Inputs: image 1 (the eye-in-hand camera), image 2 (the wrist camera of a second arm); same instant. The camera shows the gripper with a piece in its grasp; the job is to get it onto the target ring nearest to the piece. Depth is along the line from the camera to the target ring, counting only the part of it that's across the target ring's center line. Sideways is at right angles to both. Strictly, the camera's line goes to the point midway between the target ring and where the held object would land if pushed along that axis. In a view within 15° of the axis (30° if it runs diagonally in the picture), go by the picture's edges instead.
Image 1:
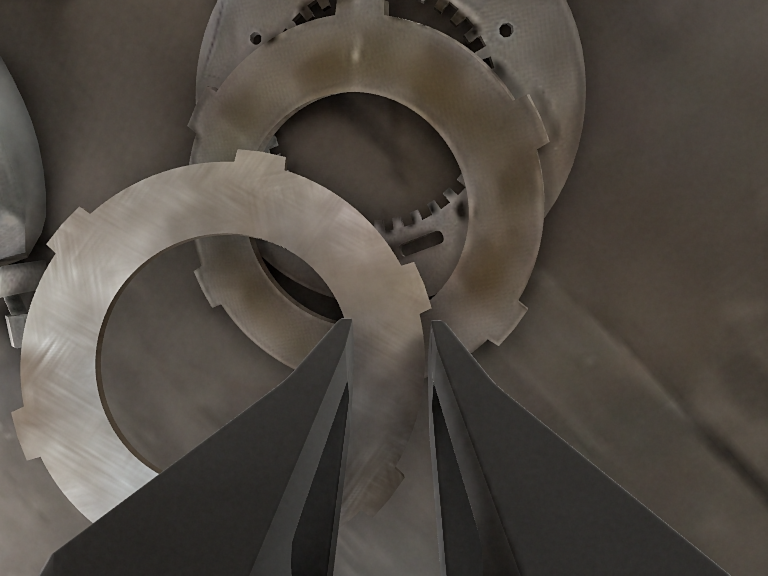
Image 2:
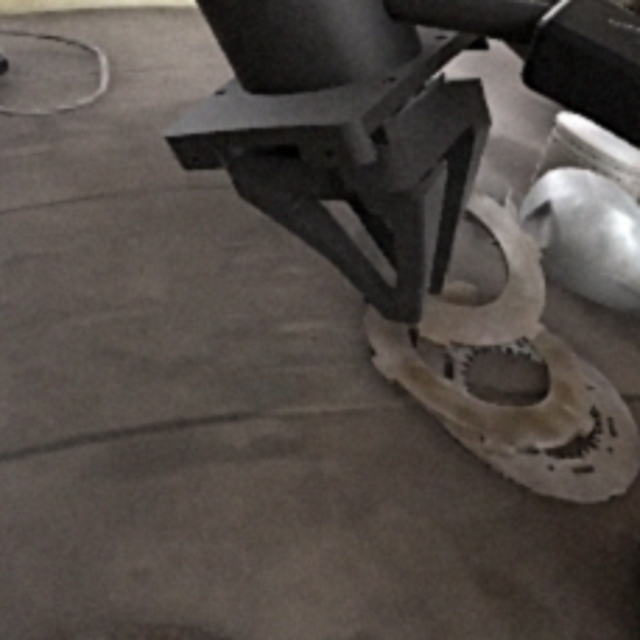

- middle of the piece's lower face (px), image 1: (226, 358)
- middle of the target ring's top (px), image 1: (349, 214)
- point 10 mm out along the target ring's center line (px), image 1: (336, 215)
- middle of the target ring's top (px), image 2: (482, 352)
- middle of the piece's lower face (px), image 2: (439, 248)
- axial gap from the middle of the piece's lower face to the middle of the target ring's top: 21.6 mm
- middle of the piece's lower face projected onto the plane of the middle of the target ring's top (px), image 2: (425, 287)
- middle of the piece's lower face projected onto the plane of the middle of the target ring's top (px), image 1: (267, 334)
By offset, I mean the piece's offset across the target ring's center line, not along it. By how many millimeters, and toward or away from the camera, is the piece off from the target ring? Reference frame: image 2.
29.0 mm away from the camera.
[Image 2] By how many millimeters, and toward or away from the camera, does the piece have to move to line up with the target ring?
29.0 mm toward the camera.
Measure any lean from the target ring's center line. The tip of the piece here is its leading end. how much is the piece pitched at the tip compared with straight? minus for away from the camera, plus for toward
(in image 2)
-16°
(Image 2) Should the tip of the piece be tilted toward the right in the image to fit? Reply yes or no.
yes
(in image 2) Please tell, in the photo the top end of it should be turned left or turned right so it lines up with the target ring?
left
